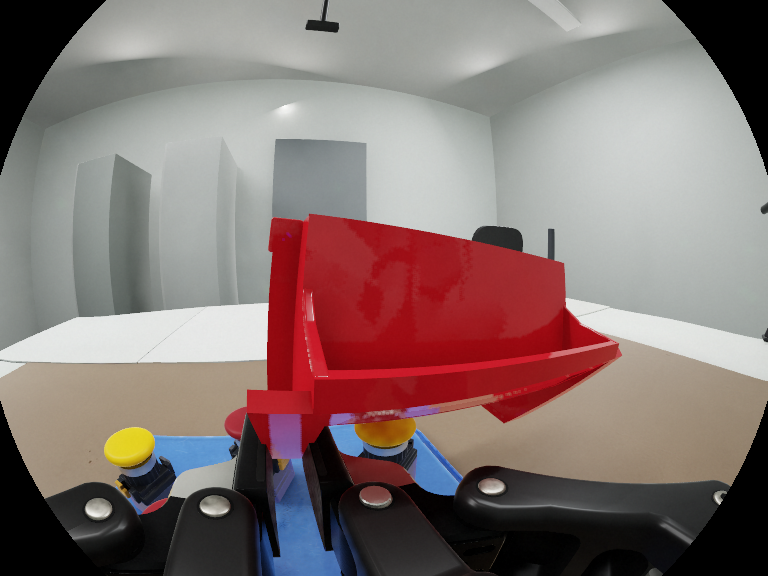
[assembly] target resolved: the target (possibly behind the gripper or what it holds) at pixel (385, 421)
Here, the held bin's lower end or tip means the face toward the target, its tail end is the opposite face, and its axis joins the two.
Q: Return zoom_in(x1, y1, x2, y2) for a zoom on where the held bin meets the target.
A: zoom_in(180, 150, 550, 520)
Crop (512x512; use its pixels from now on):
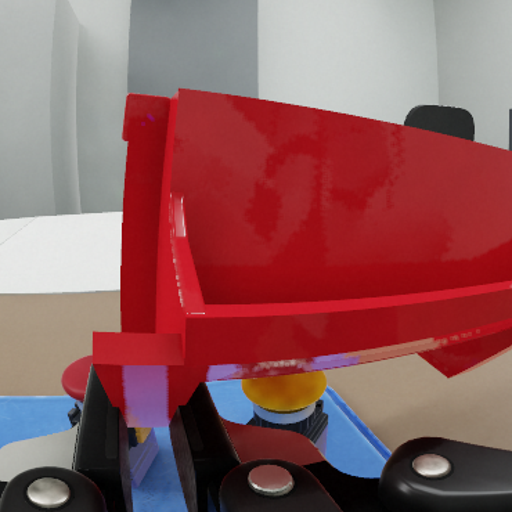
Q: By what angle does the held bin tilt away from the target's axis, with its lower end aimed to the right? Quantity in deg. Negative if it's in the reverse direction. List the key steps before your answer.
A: Lower end at (258,303)
50 mm back along its center line: (273,187)
If it were straight, that would be at (255,186)
The difference has a component of 17.1 px to the right
At about 2.54 px/mm, that's 17.1 / 2.54 = 6.7 mm
Its tail end leans asin(6.7 / 50) = 8° that way, so its lower end points to the left
=> -8
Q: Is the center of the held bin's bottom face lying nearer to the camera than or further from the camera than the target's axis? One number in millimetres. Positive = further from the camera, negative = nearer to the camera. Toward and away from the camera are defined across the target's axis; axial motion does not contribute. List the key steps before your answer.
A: Lower end at (258,303), target at (283,375)
Gap along the axis ≈ 37.5 mm
Pushed straight on, it lands at (261,374)
Its miss has a component of 0.7 px further from the camera
Scale that way ≈ 1.22 px/mm
Offset = 0.7 / 1.22 = 0.6 mm
=> 0.6
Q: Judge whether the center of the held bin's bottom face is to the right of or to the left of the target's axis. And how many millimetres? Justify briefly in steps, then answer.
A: Lower end at (258,303), target at (283,375)
Gap along the axis ≈ 37.5 mm
Pushed straight on, it lands at (261,374)
Its miss has a component of 22.3 px to the left
Scale that way ≈ 2.17 px/mm
Offset = 22.3 / 2.17 = 10.3 mm
=> Left, 10.3 mm
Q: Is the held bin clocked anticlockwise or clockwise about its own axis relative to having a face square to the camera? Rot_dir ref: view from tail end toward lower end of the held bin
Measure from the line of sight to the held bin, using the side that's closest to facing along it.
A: Anticlockwise
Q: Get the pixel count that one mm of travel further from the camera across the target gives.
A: 1.2
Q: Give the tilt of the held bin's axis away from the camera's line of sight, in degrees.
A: 65°
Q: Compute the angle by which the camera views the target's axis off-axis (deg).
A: 54°
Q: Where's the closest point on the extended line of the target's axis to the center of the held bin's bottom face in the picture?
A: (283,303)
